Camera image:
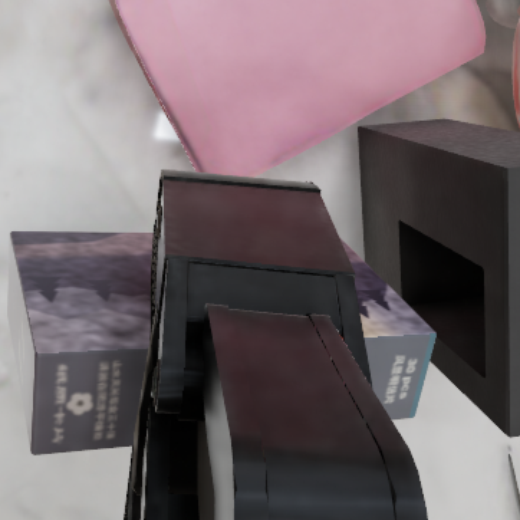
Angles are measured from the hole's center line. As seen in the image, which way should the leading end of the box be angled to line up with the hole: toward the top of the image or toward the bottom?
top
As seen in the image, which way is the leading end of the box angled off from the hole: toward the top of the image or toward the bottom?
bottom
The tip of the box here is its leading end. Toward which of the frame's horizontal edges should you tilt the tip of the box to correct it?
Toward the top edge
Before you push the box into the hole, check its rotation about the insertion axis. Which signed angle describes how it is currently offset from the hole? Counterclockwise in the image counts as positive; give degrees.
-13°
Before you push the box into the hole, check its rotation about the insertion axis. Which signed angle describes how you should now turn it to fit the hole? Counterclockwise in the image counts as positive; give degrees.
+13°
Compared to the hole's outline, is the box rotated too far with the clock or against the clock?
with
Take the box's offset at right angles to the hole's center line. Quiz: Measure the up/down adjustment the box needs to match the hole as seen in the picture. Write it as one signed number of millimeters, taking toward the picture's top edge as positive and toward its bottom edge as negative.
+5 mm
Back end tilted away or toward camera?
toward
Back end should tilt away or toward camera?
away
